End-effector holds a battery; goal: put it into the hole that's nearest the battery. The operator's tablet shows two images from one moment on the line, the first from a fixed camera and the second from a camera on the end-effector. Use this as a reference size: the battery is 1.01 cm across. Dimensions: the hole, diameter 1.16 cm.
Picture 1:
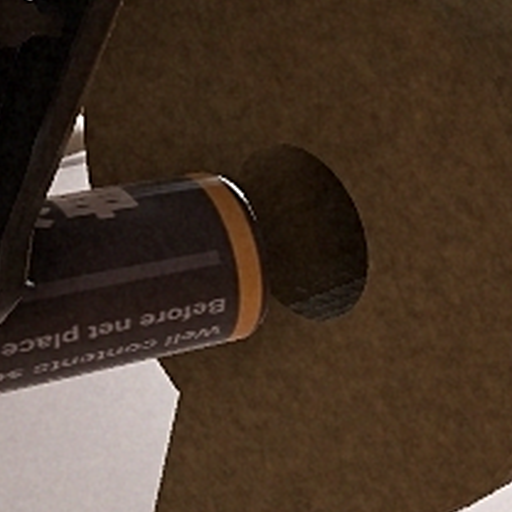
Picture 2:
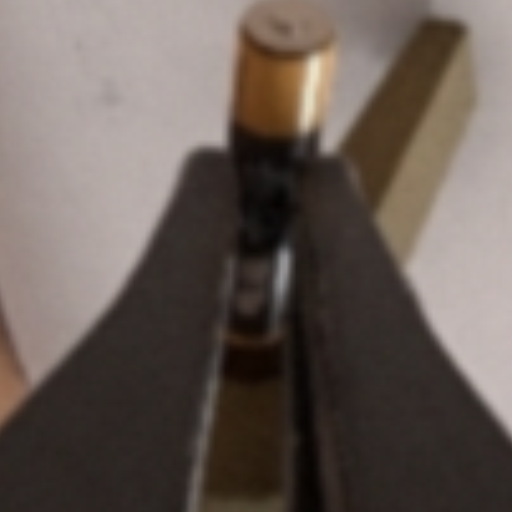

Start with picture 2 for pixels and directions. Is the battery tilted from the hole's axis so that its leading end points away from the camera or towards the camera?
away
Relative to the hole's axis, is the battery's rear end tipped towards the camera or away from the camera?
towards
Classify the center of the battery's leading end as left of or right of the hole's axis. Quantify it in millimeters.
left, 0.2 mm
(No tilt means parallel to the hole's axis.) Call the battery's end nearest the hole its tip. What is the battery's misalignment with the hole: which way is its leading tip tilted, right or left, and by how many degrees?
Left, 13.9 degrees
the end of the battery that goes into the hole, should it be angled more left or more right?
right
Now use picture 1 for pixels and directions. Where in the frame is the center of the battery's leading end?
[235, 253]
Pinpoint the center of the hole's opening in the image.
[299, 233]
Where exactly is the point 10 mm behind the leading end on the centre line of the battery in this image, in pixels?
[59, 287]
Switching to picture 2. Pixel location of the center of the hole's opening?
[258, 343]
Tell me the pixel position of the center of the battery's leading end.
[250, 315]
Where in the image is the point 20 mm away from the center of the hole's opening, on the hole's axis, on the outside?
[230, 222]
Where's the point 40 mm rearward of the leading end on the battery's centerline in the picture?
[285, 50]
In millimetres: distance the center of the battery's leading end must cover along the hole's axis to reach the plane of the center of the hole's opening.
5.0 mm
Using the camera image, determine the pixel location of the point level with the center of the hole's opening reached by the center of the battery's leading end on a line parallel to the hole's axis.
[257, 344]
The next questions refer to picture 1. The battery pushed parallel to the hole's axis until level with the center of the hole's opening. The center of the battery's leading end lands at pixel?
[300, 231]
